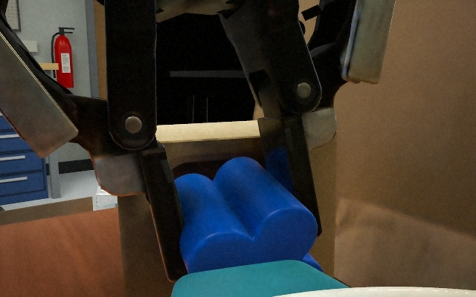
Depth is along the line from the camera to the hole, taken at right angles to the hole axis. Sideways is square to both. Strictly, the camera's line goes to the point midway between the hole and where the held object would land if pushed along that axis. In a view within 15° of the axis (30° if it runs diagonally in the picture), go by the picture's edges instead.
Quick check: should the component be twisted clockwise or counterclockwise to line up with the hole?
clockwise
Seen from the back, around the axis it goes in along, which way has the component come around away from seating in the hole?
Counterclockwise
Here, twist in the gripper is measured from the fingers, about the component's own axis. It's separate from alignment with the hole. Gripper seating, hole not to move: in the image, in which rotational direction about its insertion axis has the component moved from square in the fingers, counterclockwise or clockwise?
Counterclockwise
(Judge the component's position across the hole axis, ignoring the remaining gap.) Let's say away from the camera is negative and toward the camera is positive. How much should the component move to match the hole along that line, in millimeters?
-1 mm
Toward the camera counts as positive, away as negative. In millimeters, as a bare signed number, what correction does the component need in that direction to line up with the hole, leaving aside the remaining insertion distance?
-1
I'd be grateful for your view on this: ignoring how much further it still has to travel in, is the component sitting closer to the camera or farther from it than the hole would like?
closer
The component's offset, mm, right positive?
1 mm
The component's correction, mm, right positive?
-1 mm
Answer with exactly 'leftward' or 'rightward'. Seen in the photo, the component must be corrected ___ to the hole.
leftward
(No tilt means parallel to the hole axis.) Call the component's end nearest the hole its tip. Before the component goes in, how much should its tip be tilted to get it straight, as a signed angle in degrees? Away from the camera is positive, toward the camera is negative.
+10°
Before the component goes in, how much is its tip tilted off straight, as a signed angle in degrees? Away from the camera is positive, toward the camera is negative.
-10°
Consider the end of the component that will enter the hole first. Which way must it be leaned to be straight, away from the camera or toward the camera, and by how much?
Away from the camera, 10°
